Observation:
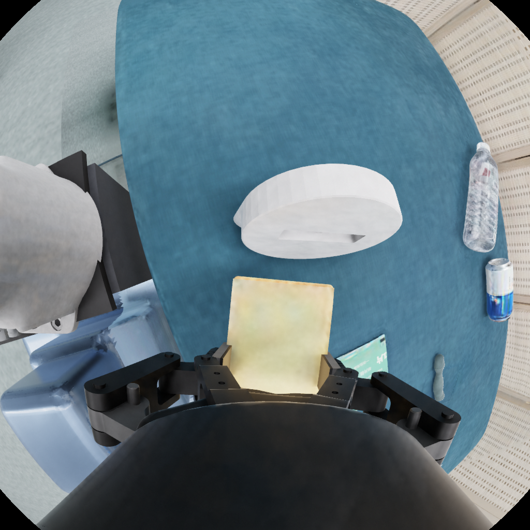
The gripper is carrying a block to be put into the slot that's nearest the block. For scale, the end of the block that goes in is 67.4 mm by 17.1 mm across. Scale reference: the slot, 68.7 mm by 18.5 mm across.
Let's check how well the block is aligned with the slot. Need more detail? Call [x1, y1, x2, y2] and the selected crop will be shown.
[110, 190, 440, 520]
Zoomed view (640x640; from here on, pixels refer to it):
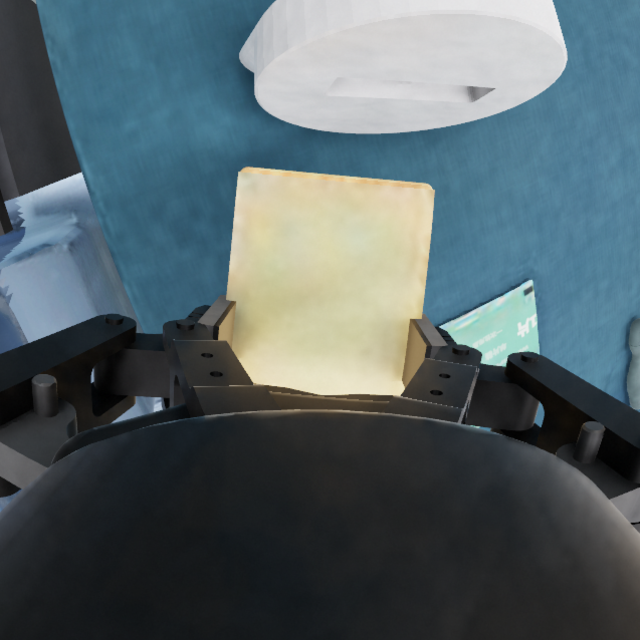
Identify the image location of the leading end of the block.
[337, 174]
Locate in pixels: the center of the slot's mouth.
[413, 91]
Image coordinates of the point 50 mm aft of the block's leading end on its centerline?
[322, 313]
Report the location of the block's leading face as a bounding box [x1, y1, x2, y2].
[241, 163, 433, 184]
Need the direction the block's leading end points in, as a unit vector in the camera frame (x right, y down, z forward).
[0.10, -0.99, 0.12]
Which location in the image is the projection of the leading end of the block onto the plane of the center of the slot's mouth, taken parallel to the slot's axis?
[331, 88]
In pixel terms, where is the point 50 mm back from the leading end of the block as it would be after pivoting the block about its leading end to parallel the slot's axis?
[345, 316]
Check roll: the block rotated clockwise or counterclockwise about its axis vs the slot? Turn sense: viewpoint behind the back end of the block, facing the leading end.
counterclockwise
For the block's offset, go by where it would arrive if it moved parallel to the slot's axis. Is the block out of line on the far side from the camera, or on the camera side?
On the camera side, 11.8 mm.
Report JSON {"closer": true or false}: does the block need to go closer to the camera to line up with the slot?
{"closer": false}
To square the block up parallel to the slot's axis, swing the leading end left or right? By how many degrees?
left, 10 deg
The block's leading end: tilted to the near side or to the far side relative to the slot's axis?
near side
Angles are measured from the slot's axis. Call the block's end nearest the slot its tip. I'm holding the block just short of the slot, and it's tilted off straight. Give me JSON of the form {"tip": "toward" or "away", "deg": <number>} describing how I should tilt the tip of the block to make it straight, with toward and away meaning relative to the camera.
{"tip": "away", "deg": 6}
